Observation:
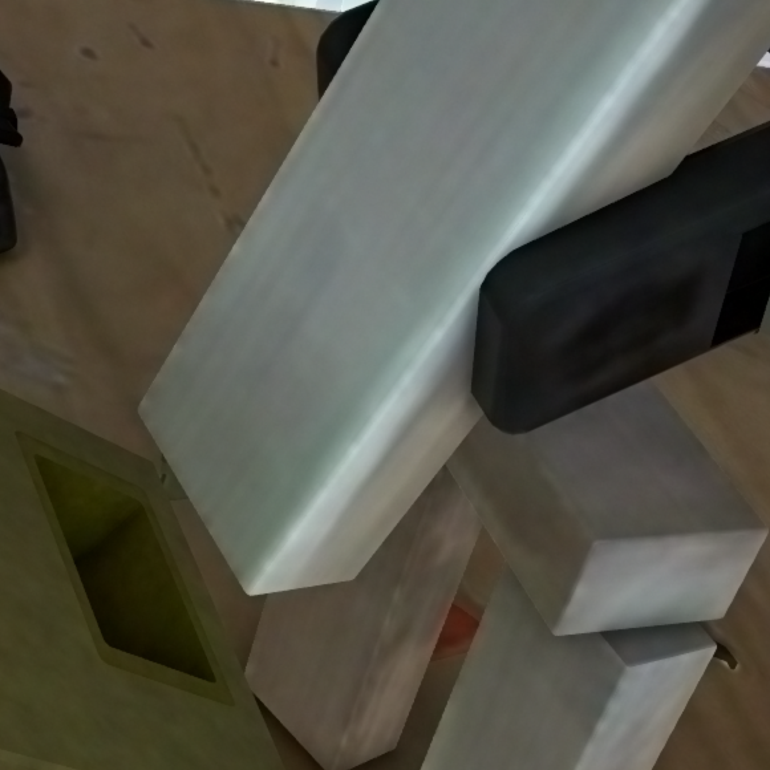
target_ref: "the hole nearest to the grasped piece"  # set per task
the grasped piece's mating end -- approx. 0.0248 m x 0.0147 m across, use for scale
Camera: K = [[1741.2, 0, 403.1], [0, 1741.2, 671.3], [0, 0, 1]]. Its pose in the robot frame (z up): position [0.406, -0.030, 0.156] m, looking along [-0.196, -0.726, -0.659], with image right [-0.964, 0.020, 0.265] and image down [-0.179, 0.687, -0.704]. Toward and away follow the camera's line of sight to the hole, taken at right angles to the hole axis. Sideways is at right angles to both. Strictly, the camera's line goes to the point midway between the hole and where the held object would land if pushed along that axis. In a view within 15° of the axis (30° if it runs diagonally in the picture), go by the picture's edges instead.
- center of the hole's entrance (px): (124, 568)
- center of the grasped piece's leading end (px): (244, 496)
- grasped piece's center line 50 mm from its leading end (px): (504, 114)
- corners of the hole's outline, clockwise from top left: (31, 451), (141, 501), (218, 684), (105, 645)
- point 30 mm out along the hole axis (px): (324, 386)
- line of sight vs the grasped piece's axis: 51 degrees
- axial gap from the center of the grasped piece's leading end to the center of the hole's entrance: 16 mm
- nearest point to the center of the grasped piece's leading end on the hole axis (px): (229, 473)
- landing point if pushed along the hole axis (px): (139, 591)

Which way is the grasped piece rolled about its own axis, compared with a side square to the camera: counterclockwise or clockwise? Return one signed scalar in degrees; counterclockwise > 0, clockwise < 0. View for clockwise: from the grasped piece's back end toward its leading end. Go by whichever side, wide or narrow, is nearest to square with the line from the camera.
-36

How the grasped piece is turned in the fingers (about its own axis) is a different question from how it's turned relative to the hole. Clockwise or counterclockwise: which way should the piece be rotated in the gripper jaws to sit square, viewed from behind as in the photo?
Clockwise

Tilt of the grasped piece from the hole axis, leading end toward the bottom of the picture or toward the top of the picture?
down

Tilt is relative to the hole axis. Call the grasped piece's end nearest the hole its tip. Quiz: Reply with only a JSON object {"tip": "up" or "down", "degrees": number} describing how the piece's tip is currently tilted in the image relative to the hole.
{"tip": "down", "degrees": 11}

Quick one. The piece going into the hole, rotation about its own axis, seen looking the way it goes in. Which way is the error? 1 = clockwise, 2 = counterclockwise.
2

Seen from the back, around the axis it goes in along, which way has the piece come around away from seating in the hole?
Counterclockwise

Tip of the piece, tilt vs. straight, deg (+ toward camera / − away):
-18°

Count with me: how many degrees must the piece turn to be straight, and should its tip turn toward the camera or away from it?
18 degrees, toward the camera.

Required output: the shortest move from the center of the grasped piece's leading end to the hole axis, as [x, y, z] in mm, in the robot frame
[1.9, -2.3, 0.8]

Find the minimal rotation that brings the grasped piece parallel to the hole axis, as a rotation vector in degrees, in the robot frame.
[11, -17, 4]

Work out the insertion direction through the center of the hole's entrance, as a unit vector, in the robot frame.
[0.53, 0.13, -0.84]

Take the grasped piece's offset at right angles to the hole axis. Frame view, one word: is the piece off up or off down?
down

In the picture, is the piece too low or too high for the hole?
It's too low in the picture.
